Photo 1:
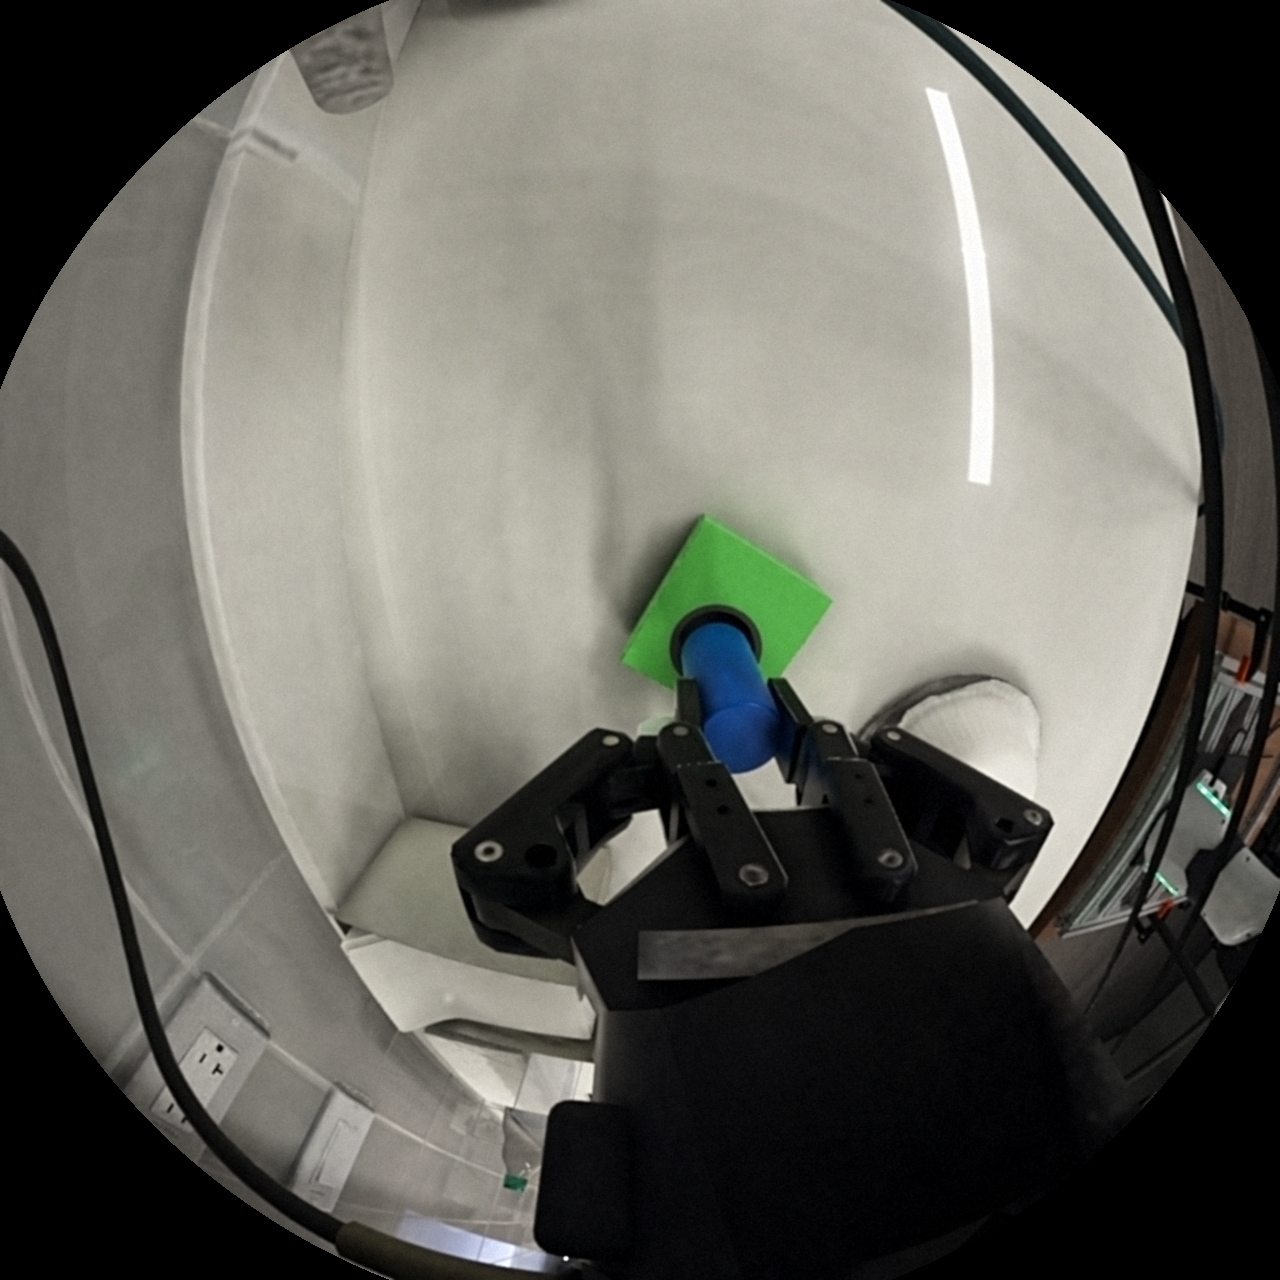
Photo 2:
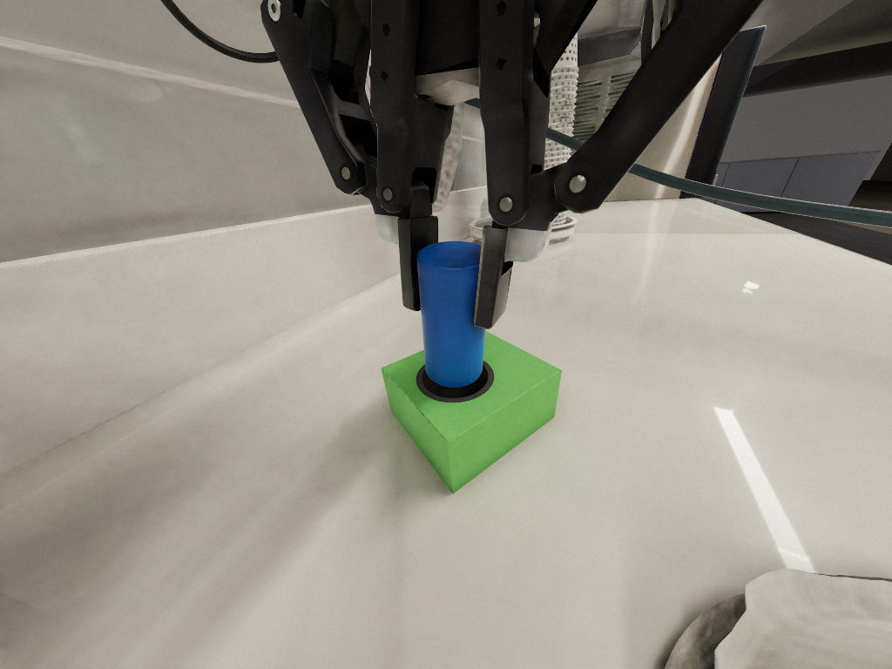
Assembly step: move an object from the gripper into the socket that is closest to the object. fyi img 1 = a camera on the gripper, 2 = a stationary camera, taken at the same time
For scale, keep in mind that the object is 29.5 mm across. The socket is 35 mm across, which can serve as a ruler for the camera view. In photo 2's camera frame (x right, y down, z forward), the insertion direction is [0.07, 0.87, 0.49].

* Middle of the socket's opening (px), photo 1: x=715, y=649
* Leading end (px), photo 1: x=715, y=653
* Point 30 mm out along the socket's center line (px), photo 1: x=718, y=678
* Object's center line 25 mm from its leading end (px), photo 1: x=724, y=683
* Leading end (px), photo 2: x=453, y=367
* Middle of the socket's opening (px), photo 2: x=454, y=375
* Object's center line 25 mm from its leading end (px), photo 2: x=454, y=328
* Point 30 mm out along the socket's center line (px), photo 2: x=451, y=325
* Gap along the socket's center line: 5.2 mm
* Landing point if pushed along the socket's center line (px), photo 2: x=454, y=375
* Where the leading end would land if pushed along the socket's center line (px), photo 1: x=715, y=649

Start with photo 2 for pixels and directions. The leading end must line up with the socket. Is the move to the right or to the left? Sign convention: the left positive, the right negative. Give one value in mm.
-0.3

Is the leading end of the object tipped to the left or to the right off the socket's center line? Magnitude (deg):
3.4 deg left

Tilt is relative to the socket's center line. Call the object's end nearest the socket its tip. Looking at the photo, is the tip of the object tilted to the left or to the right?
To the left.

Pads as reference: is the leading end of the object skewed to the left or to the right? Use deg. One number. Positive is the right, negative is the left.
-0.6

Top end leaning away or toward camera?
toward

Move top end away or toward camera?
away
